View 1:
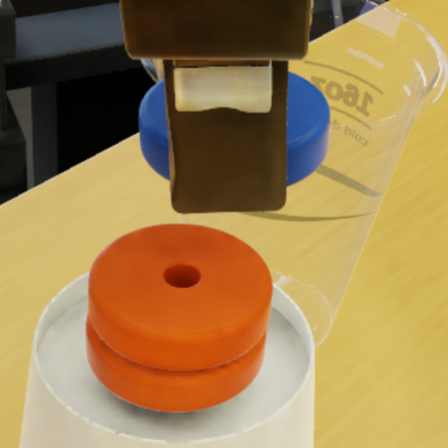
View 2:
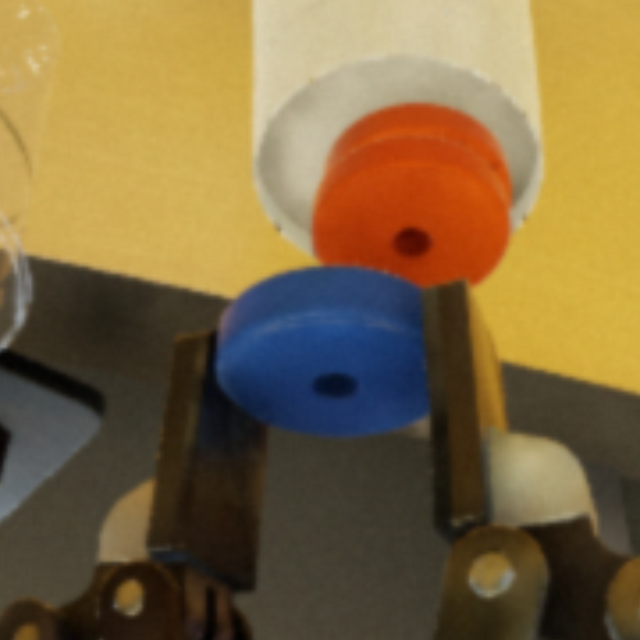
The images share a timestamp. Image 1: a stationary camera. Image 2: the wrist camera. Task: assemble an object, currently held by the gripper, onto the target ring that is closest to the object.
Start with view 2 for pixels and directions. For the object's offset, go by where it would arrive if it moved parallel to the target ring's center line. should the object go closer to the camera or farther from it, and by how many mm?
farther from the camera, 4.9 mm
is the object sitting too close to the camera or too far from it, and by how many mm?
too close to the camera, 4.9 mm
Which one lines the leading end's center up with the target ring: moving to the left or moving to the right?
right
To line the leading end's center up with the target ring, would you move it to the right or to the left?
right
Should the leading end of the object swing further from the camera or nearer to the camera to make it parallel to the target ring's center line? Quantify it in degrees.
5° further
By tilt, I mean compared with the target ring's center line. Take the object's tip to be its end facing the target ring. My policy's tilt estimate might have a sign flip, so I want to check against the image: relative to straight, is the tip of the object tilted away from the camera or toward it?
The tip is tilted toward the camera.
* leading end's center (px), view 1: x=235, y=147
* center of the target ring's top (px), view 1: x=182, y=274
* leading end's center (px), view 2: x=337, y=333
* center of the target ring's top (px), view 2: x=411, y=243
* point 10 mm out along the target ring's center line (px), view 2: x=413, y=283
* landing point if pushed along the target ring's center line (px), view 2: x=341, y=225
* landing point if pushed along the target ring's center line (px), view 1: x=226, y=245
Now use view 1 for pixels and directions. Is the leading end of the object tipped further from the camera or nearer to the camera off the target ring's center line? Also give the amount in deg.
1° nearer
